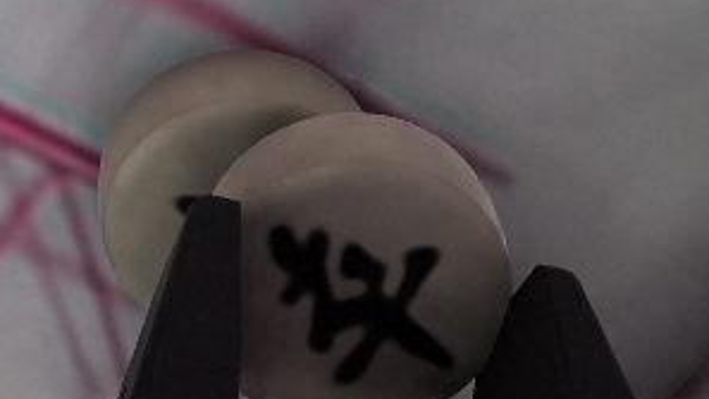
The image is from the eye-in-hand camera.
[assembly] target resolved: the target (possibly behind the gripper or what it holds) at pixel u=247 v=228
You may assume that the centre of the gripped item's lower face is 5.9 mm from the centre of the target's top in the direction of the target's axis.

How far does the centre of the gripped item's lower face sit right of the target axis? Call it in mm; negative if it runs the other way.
8.5

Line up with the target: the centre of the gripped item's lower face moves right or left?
left

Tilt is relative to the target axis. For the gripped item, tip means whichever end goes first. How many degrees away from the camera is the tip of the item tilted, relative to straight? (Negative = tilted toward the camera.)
6.8°

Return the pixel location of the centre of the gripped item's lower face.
(346, 245)

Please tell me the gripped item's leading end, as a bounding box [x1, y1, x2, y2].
[196, 108, 492, 370]

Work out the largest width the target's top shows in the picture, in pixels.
289 px

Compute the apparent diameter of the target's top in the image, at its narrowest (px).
236 px

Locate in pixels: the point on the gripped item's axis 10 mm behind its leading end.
(358, 303)

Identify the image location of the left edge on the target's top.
(103, 253)

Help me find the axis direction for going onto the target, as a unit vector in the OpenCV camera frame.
[-0.13, -0.60, 0.79]

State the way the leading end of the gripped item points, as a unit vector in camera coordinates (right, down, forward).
[-0.11, -0.50, 0.86]

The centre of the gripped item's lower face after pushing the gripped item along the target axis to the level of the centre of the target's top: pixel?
(338, 207)

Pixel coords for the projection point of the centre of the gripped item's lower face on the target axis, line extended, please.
(252, 267)

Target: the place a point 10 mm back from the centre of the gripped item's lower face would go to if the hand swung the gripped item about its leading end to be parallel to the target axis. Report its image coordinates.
(360, 314)
